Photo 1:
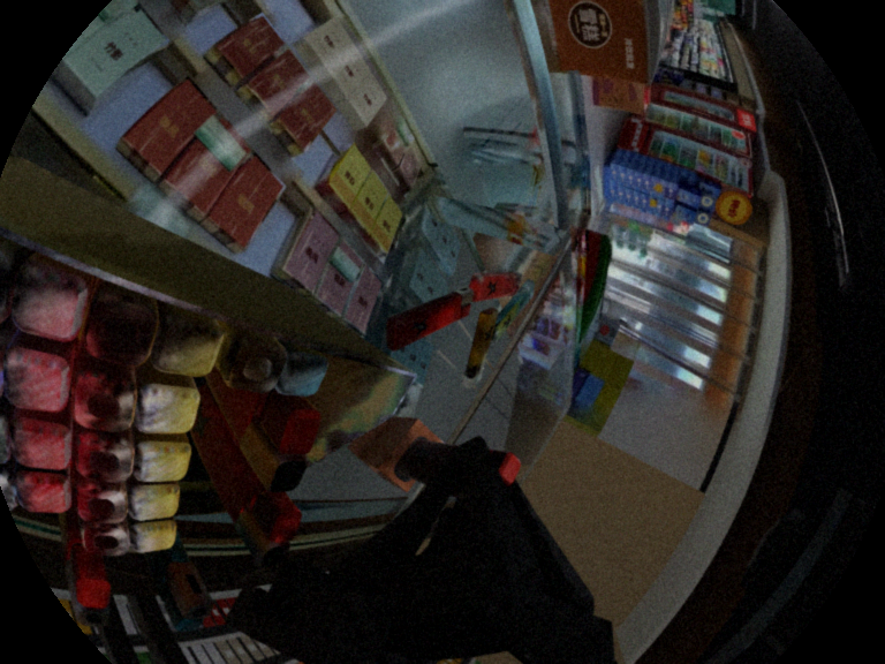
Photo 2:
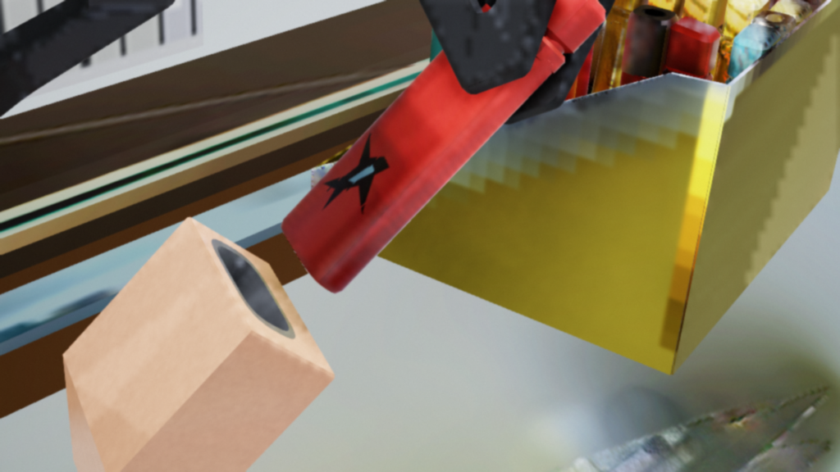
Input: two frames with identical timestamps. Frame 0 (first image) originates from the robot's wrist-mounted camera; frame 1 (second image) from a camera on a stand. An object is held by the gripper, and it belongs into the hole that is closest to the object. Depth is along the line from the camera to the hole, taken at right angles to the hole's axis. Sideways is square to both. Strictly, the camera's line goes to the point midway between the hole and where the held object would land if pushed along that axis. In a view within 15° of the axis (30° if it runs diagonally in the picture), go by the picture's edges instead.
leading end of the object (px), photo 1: (411,456)
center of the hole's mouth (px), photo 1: (413,459)
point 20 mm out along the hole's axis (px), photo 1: (429,464)
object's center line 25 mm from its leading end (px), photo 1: (432,463)
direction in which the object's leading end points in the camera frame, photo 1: [-0.50, 0.21, 0.84]
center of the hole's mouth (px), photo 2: (252,287)
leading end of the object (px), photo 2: (306,260)
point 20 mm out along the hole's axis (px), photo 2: (317,218)
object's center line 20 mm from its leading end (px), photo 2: (370,192)
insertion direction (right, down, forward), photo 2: [-0.68, 0.72, 0.16]
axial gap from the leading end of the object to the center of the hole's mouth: 10 mm
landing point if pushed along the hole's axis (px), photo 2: (273,296)
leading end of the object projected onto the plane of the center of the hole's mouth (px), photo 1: (403,454)
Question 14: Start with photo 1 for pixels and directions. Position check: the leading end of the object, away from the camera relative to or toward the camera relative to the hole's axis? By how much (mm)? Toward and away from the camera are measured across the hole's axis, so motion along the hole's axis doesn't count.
7 mm toward
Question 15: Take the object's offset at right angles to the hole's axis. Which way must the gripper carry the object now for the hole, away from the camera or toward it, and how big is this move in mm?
Away from the camera, 7 mm.
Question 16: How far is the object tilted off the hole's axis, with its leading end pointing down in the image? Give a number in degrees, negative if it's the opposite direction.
0
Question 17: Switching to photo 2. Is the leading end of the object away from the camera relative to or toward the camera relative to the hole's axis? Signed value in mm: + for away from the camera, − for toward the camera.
6
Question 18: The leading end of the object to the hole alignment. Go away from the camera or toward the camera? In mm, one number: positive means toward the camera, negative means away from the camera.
6
